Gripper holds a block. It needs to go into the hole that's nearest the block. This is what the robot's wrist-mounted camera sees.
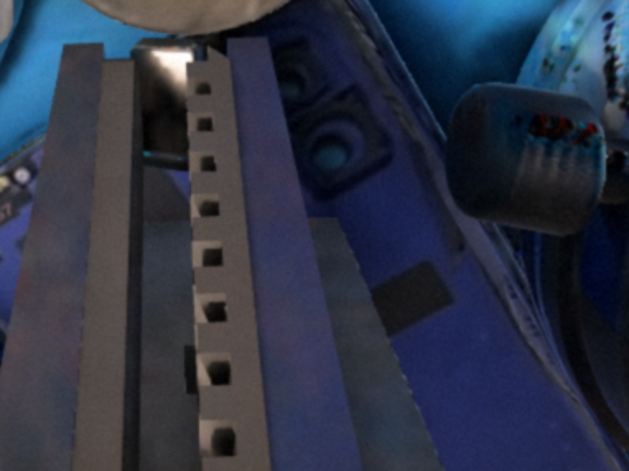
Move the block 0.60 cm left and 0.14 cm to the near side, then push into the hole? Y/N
No. That move goes the wrong way. Turn the block 12.7 degrees counterclockwise, as seen from its tail end. Shift the block 0.60 cm right and 0.14 cm to the near side. Then guide it straight in.
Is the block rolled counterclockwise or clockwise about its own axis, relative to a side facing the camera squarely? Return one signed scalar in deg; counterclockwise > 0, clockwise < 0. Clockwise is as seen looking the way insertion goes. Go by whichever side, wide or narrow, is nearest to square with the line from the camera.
-14.2
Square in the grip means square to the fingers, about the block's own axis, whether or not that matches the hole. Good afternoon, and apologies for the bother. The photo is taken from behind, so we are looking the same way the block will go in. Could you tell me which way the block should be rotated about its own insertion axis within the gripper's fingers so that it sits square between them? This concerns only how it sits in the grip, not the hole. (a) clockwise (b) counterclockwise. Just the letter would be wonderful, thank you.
b
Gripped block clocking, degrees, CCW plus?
-13.2°
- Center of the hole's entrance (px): [231, 367]
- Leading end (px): [170, 164]
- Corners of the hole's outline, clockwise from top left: [184, 345], [274, 342], [283, 392], [184, 394]
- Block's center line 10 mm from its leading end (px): [168, 68]
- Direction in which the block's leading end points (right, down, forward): [0.02, 0.94, 0.34]
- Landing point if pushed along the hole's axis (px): [177, 359]
